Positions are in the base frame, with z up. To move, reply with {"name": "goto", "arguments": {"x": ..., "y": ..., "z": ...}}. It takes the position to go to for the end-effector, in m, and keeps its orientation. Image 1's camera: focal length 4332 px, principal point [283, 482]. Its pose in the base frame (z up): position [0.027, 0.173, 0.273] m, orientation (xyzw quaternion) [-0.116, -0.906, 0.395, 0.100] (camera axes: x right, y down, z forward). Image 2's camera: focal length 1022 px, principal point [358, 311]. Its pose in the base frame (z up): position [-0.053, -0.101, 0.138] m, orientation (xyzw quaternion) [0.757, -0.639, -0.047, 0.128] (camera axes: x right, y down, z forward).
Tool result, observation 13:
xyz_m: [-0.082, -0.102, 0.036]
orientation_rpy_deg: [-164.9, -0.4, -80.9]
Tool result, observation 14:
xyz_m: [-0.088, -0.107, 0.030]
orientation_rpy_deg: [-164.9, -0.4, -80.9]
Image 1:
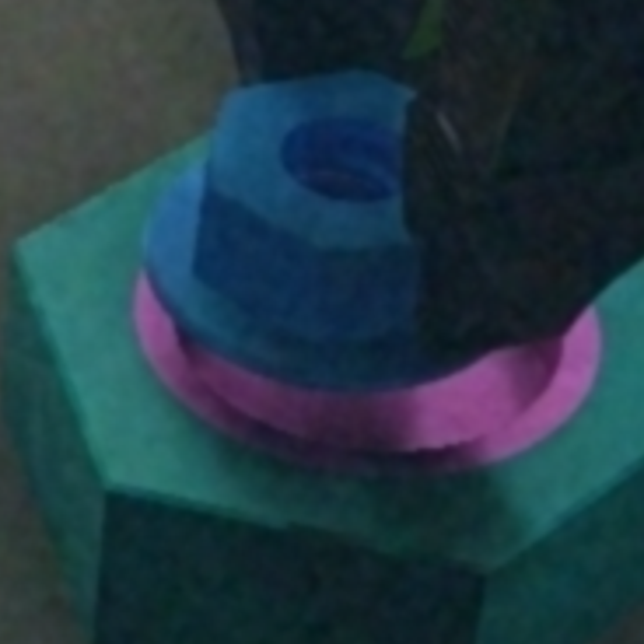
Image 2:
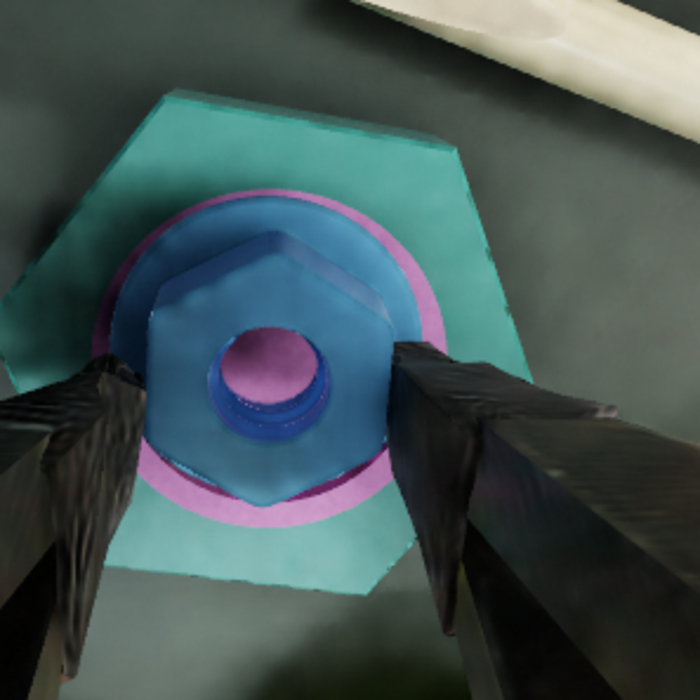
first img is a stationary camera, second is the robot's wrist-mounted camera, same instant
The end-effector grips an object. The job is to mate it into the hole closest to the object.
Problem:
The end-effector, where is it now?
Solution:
[-0.088, -0.107, 0.030]

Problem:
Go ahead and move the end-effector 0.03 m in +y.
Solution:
{"name": "goto", "arguments": {"x": -0.088, "y": -0.077, "z": 0.030}}

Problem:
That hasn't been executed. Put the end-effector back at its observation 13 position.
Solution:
{"name": "goto", "arguments": {"x": -0.082, "y": -0.102, "z": 0.036}}

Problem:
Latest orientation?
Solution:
[-164.9, -0.4, -80.9]
